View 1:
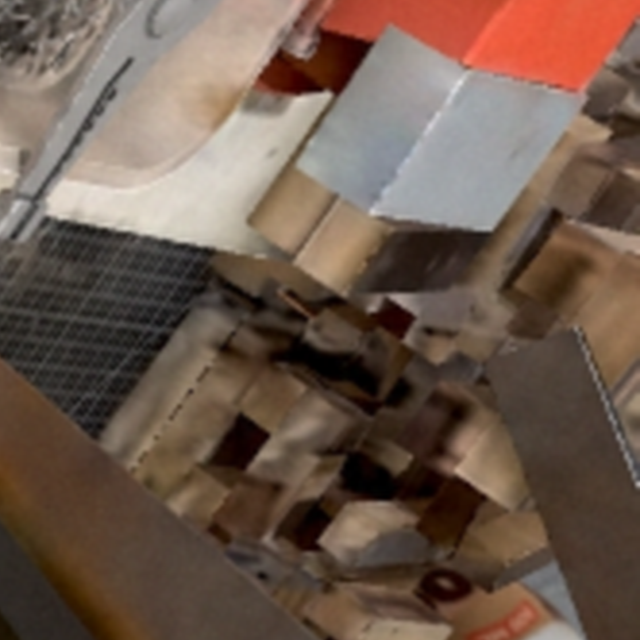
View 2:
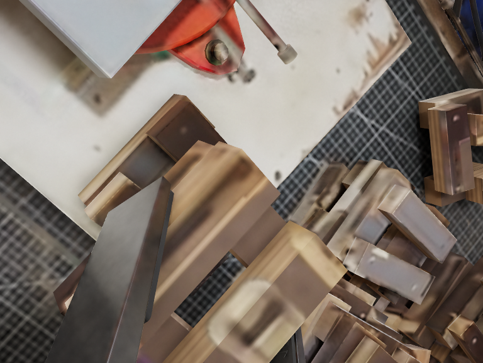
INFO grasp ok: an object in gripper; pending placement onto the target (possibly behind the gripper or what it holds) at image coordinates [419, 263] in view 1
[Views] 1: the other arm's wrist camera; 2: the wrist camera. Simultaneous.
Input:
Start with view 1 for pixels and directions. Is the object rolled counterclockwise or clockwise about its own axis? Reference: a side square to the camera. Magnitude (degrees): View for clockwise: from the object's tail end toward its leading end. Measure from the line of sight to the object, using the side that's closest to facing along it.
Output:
counterclockwise, 9°
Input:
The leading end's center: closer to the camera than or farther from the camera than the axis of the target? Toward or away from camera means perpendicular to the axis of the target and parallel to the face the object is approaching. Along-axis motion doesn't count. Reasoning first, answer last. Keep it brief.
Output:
View 1: leading end at (522,339), target at (419,263)
View 2: leading end at (185,266), target at (164,239)
Let g be the gap along the axis, d the offset away from view 1's camera, and s the offset downward in view 1
s ≈ 1.9 mm
In view 1 it looks 31.9 mm out along the axis: 0.93 g + 0.37 d = 31.9
In view 2 it looks 12.4 mm out along the axis: 0.41 g + 0.9 d - 0.13 s = 12.4
Solving: g = 35.1 mm, d = -1.9 mm
Final answer: closer
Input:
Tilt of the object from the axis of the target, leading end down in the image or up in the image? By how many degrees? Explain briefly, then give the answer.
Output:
Leading end at (522,339)
30 mm back along its center line: (623,405)
If it were straight, that would be at (622,405)
The difference has a component of 0.8 px up in the image
At about 4.14 px/mm, that's 0.8 / 4.14 = 0.2 mm
Its tail end leans asin(0.2 / 30) = 0° that way
Final answer: 0°
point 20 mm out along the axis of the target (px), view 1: (481,304)
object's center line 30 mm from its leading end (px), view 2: (218,298)
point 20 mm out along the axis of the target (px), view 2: (179,254)
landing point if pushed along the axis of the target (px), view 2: (158,239)
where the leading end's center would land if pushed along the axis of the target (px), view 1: (413,268)
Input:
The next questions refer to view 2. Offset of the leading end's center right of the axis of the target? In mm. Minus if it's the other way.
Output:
-2.5
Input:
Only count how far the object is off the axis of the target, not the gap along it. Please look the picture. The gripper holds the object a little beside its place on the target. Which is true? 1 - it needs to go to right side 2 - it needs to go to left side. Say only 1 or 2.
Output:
1
